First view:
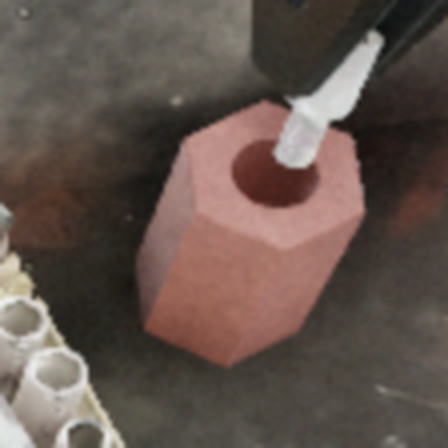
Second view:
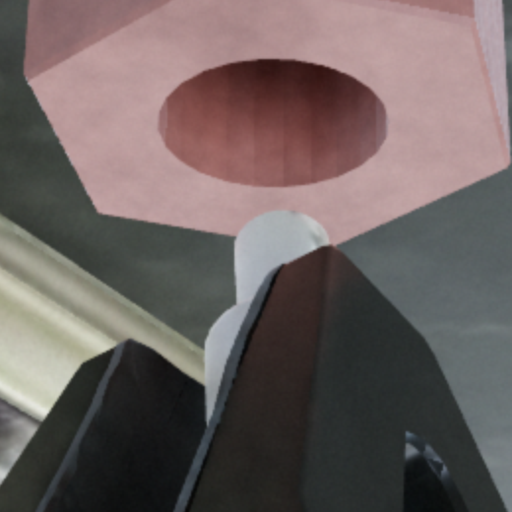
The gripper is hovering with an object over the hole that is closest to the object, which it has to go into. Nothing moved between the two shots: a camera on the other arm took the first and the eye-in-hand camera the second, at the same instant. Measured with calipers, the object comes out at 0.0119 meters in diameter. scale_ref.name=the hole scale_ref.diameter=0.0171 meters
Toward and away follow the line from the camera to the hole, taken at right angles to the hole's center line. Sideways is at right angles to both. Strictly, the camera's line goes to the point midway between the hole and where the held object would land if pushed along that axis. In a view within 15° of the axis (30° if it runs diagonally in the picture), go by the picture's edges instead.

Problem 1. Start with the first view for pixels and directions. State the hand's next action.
Swing the object's back end 18° toward the camera, pivoting on its leading end. Move the object 3.4 mm away from the camera. Then guide it straight in.
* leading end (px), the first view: [291, 158]
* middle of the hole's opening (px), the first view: [275, 173]
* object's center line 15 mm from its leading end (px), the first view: [326, 83]
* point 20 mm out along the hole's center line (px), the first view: [313, 95]
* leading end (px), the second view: [281, 242]
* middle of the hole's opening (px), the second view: [273, 125]
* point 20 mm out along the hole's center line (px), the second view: [271, 363]
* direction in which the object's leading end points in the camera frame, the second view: [-0.03, -0.66, 0.75]
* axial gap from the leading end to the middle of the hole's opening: 8.0 mm
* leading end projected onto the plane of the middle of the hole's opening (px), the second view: [282, 152]
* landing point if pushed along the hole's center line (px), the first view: [276, 188]
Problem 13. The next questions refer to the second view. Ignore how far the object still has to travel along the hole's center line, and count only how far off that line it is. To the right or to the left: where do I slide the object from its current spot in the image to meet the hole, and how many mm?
To the left, 0.7 mm
